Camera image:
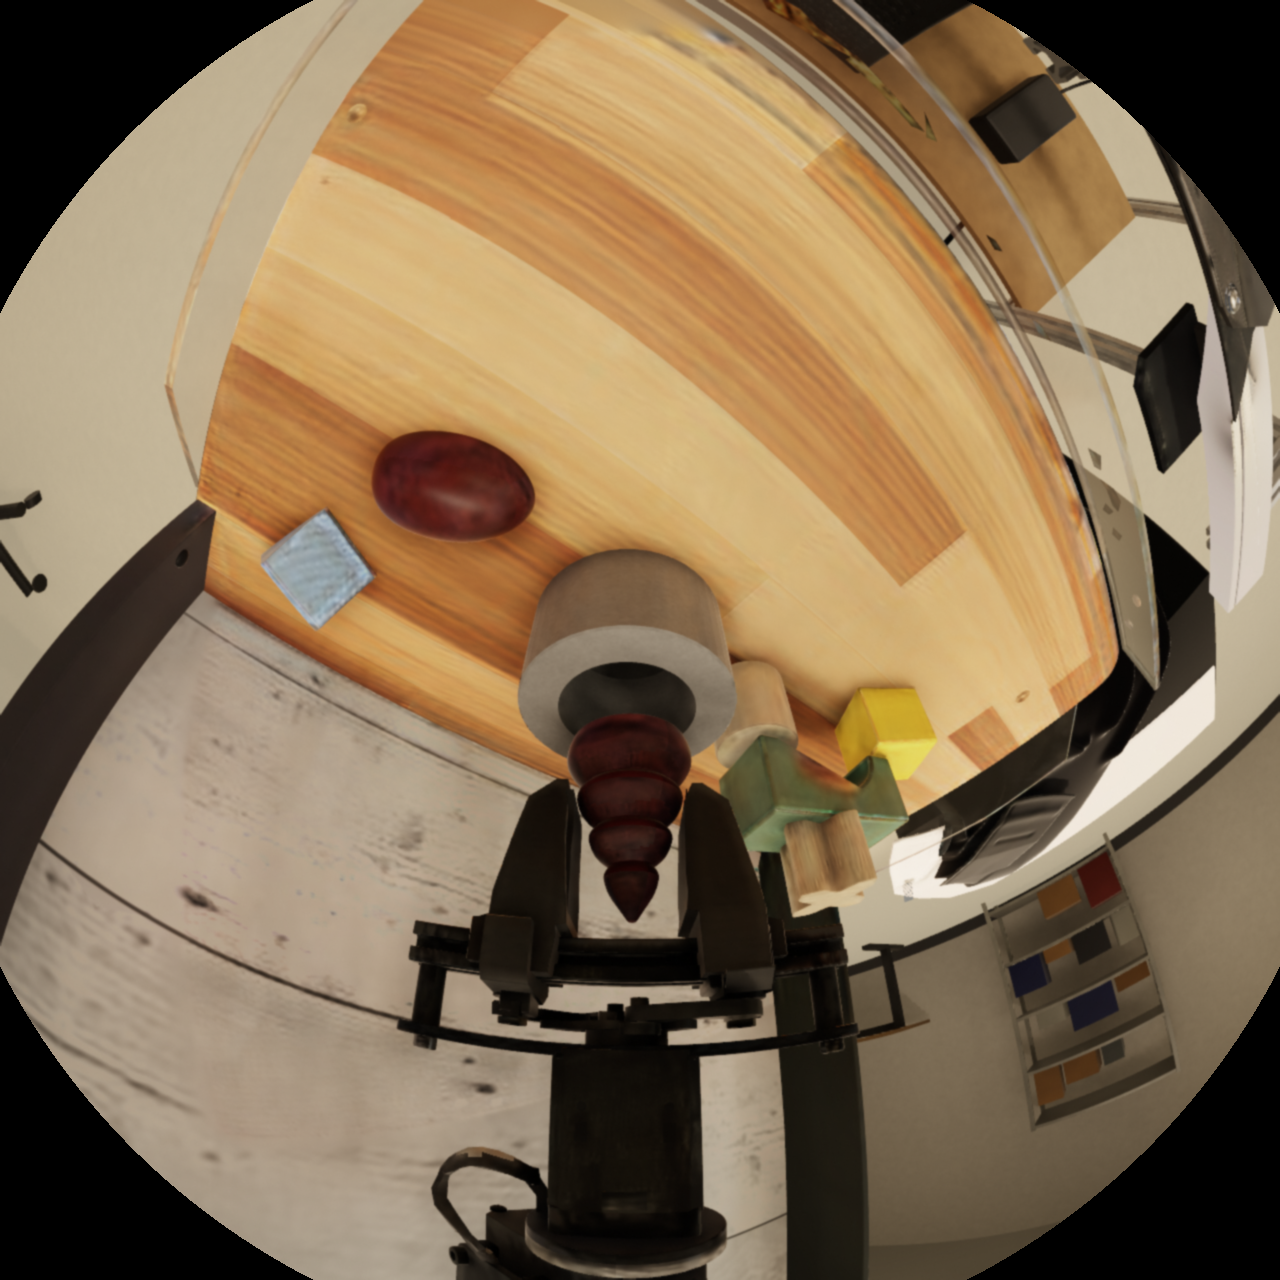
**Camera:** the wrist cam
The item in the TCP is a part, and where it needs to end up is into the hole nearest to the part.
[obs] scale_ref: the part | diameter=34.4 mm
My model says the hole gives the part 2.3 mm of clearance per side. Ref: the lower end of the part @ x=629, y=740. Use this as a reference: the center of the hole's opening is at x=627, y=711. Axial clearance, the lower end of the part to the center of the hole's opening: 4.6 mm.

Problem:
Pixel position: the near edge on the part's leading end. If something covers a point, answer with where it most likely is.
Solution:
x=629, y=708
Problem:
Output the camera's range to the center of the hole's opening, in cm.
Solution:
14.0 cm
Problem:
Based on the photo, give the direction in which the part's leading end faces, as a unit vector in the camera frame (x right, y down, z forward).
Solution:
[-0.02, -0.71, 0.70]
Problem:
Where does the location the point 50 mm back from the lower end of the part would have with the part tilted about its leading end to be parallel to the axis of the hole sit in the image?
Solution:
x=628, y=909
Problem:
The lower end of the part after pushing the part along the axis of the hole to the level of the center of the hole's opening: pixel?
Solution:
x=629, y=727
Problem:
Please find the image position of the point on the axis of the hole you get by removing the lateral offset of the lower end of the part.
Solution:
x=626, y=724
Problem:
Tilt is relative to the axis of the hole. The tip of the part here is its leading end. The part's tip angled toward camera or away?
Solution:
toward
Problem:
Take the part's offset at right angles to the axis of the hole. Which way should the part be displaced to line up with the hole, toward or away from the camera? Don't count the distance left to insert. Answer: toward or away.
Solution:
toward
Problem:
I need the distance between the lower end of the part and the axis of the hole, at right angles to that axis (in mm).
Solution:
7.3 mm
